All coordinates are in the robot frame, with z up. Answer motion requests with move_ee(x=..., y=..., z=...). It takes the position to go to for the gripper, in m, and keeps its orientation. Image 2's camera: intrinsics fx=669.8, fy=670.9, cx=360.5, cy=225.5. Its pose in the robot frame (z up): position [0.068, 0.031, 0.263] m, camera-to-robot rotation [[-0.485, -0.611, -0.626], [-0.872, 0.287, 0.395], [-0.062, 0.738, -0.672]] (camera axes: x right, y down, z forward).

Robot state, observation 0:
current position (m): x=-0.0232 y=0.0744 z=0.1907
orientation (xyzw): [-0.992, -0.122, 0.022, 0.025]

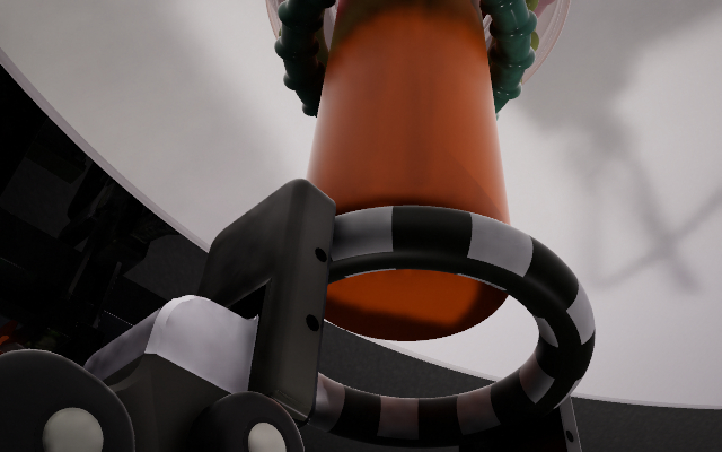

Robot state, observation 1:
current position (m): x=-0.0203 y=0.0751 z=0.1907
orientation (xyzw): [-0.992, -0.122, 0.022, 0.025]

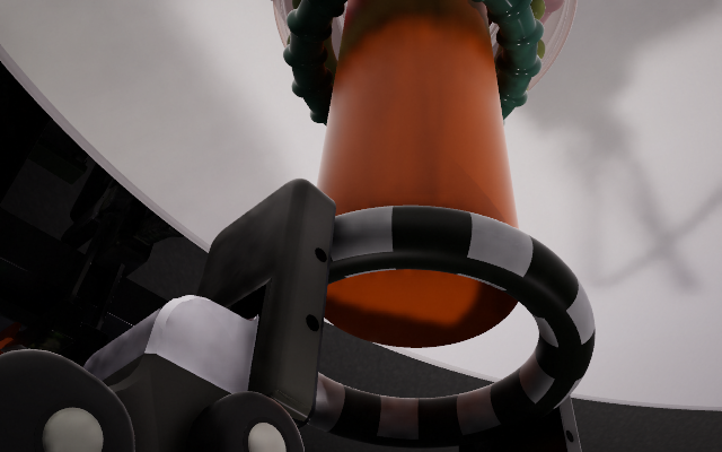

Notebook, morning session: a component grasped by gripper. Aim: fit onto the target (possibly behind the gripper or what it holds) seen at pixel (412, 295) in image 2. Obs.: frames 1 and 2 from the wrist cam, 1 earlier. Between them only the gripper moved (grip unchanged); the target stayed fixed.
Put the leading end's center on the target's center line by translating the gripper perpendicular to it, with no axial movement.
move_ee(x=-0.0198, y=0.0746, z=0.1907)
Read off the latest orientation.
[-0.992, -0.122, 0.022, 0.025]
